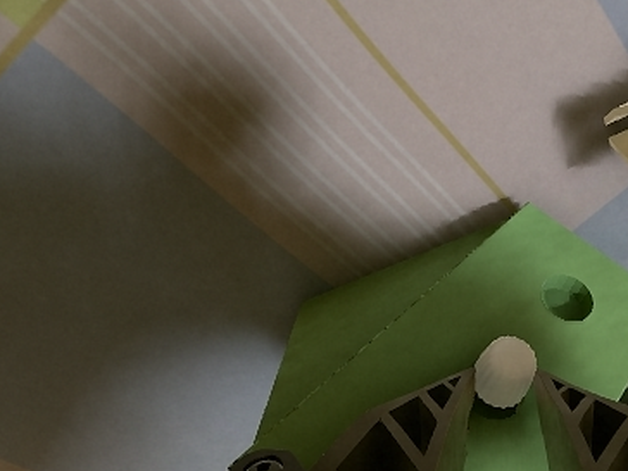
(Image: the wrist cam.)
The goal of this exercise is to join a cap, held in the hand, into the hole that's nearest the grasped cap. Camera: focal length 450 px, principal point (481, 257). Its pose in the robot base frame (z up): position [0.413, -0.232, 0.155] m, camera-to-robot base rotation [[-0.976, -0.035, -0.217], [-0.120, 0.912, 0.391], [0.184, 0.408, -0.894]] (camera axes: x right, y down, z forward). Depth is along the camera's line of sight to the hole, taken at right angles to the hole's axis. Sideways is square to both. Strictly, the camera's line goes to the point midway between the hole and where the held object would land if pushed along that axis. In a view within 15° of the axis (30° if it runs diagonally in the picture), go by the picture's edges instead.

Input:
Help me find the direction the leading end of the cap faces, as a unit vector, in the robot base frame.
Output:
[0.01, 0.88, -0.48]
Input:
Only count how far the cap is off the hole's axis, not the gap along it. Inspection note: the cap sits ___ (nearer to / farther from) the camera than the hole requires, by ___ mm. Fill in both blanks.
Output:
Farther from, 1.7 mm
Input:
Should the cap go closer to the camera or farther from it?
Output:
Closer
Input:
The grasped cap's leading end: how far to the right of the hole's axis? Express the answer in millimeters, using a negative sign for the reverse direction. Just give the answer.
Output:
0.3
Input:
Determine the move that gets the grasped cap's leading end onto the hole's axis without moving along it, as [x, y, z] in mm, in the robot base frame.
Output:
[1.3, 0.6, 1.1]
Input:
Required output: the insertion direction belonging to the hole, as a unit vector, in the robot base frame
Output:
[0.01, 0.87, -0.49]
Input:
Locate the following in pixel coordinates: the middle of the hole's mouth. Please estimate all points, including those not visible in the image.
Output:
(494, 386)
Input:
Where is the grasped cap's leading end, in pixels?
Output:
(500, 379)
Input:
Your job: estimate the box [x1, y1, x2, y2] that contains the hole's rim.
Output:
[462, 356, 525, 419]
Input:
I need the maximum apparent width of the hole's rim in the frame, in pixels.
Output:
67 px
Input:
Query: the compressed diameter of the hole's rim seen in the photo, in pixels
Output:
60 px
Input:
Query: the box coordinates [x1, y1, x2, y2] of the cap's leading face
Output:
[471, 352, 527, 408]
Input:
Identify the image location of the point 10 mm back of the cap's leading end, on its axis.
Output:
(509, 363)
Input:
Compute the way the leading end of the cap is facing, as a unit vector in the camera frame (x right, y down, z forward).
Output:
[-0.20, 0.61, 0.77]
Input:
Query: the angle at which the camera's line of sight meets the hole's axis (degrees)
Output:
25.1°
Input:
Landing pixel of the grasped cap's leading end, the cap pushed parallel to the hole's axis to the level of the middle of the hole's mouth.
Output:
(498, 382)
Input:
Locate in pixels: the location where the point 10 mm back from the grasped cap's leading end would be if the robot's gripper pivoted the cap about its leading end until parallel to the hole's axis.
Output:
(509, 363)
